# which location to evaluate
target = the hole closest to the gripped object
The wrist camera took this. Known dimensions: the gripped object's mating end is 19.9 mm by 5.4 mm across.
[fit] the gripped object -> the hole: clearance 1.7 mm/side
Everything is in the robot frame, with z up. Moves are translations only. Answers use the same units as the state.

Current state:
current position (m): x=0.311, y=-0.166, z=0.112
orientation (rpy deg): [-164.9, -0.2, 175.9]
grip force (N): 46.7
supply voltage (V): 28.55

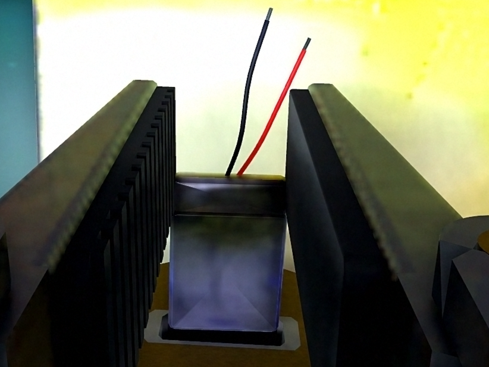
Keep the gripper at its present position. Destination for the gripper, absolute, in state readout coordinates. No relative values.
x=0.311, y=-0.166, z=0.112
